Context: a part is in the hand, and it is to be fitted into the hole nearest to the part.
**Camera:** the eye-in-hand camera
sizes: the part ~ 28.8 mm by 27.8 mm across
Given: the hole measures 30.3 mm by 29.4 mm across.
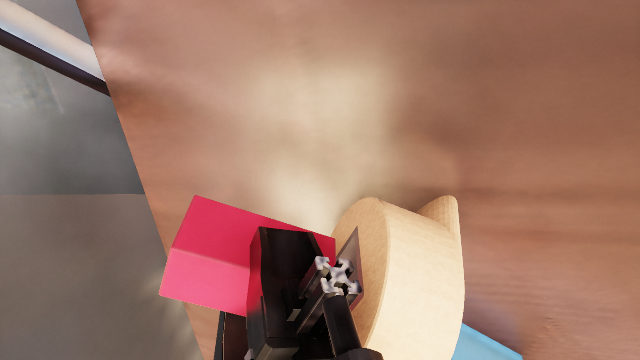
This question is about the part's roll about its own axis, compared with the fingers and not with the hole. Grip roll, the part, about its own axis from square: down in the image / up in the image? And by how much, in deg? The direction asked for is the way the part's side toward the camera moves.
1.8° down
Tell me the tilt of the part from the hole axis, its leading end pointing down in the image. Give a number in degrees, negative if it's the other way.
-1.5
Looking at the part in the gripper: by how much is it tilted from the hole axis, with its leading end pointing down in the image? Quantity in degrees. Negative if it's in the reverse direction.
-1.5
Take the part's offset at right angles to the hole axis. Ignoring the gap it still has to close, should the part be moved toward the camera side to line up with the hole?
Yes
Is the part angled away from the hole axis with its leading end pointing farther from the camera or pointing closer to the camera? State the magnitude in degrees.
0.2° farther
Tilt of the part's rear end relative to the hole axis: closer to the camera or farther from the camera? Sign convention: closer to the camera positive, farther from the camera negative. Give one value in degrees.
0.2
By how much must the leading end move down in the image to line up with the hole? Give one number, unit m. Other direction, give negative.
-0.0016
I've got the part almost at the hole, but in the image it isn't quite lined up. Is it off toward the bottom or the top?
bottom
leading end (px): (322, 284)
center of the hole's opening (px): (339, 285)
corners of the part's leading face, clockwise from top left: (336, 238), (338, 294), (308, 333), (310, 277)
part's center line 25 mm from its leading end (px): (265, 268)
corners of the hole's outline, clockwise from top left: (354, 234), (359, 293), (323, 339), (323, 279)
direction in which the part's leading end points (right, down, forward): [0.92, 0.32, 0.23]
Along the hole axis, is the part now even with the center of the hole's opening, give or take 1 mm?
no
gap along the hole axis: 0.0042 m
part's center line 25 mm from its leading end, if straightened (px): (265, 267)
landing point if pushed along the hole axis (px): (331, 287)
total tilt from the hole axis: 1.5°
